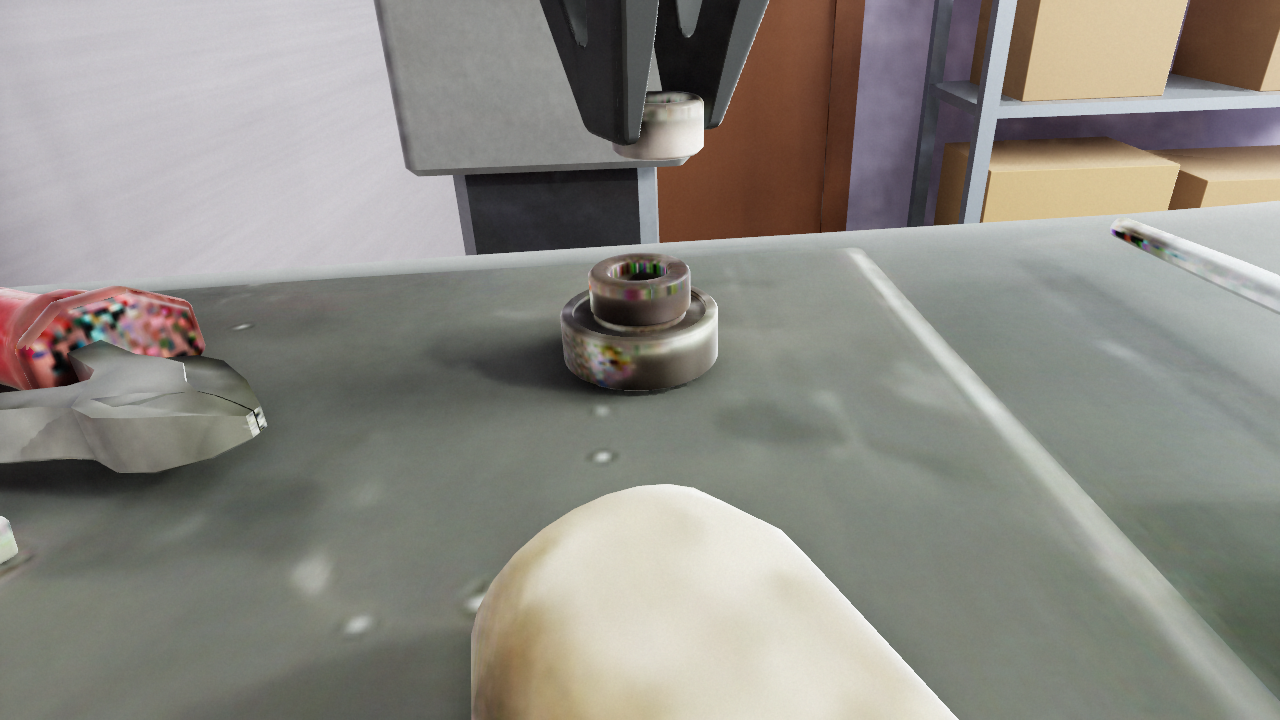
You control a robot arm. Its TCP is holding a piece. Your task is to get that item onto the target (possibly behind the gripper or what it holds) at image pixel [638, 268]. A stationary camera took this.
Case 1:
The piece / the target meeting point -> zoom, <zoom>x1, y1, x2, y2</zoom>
<zoom>450, 70, 750, 370</zoom>
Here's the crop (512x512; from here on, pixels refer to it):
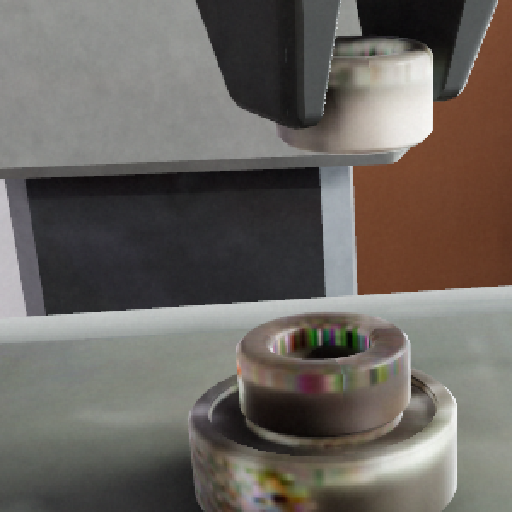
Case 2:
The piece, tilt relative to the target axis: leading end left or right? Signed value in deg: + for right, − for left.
-1
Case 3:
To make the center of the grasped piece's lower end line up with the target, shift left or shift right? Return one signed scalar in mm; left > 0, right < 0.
+4.3
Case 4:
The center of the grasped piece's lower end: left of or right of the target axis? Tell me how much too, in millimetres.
right, 4.3 mm
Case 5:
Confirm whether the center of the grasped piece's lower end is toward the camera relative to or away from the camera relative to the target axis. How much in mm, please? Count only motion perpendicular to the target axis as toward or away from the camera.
away, 2.8 mm
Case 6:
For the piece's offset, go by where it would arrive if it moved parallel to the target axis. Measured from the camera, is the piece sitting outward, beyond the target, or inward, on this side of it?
Outward
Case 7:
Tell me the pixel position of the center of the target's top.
(321, 338)
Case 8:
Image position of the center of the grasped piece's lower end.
(354, 138)
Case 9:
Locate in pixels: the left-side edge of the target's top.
(234, 342)
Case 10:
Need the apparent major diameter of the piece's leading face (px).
156 px
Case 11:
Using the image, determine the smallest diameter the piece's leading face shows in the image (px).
36 px
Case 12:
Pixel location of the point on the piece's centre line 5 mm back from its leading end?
(353, 88)
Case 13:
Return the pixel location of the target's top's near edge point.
(322, 371)
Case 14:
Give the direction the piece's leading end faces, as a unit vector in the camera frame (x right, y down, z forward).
[0.03, 0.88, 0.48]
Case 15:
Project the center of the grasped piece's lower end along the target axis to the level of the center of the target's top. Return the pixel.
(360, 327)
